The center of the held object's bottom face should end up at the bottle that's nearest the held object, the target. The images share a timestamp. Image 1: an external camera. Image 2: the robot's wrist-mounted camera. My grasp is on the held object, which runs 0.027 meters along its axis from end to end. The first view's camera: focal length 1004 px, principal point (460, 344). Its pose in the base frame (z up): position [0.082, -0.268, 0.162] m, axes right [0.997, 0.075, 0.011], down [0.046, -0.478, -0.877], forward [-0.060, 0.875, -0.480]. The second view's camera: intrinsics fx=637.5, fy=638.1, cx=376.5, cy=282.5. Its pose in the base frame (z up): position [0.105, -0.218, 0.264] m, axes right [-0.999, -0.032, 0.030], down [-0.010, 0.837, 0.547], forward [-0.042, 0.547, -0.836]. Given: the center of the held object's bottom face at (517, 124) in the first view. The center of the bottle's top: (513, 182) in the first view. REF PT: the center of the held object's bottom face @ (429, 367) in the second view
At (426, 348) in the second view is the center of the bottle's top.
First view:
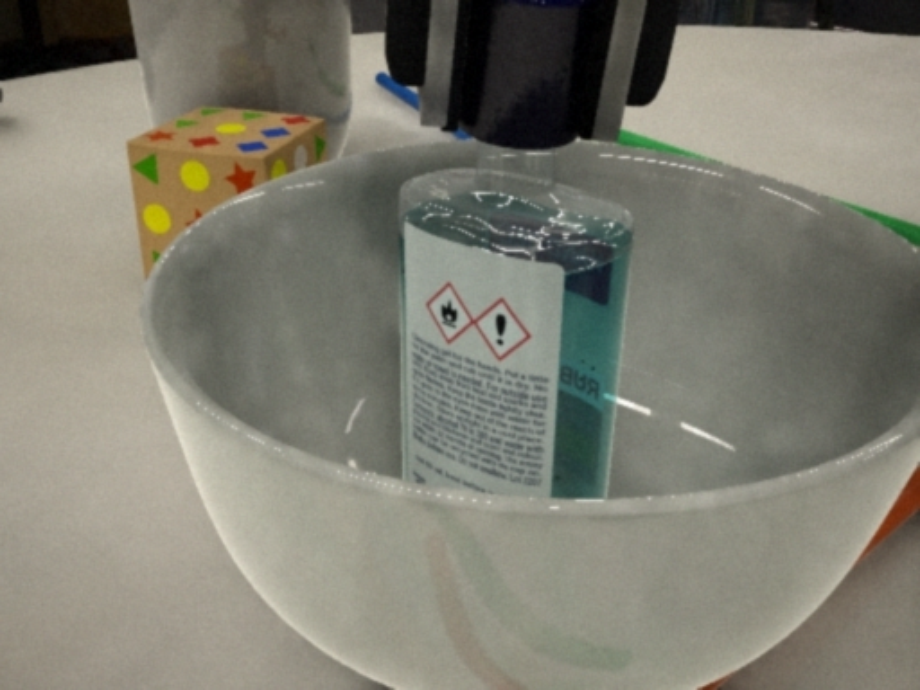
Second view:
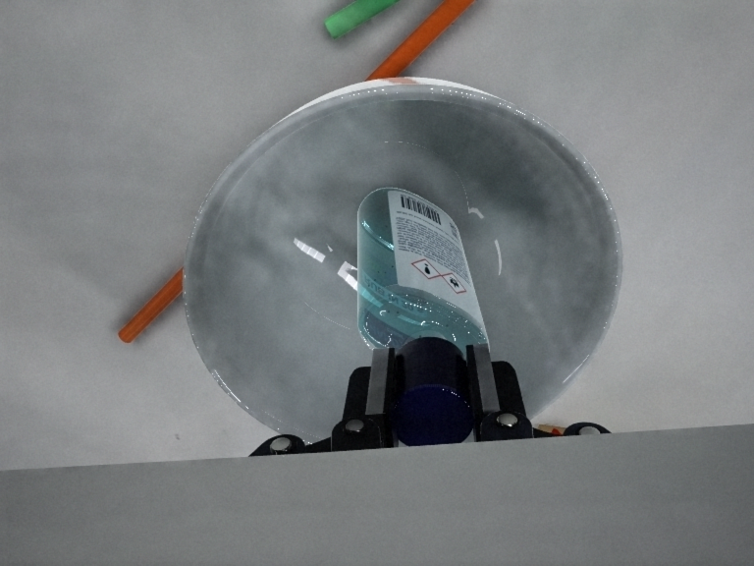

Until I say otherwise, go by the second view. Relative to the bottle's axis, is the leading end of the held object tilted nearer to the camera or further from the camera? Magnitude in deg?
6° further
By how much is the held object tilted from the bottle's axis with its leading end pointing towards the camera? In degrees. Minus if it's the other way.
-6
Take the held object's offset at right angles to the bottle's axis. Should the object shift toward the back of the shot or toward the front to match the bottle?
Toward the back
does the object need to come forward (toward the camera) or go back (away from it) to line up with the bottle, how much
back, 1.8 mm
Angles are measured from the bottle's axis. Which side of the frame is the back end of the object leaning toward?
Left
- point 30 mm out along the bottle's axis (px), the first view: (519, 23)
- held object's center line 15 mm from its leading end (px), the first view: (526, 45)
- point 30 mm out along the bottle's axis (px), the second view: (436, 411)
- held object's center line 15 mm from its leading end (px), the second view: (430, 396)
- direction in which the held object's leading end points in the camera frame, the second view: [0.04, -0.47, 0.88]
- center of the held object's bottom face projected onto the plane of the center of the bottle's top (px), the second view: (425, 344)
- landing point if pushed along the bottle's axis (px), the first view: (515, 185)
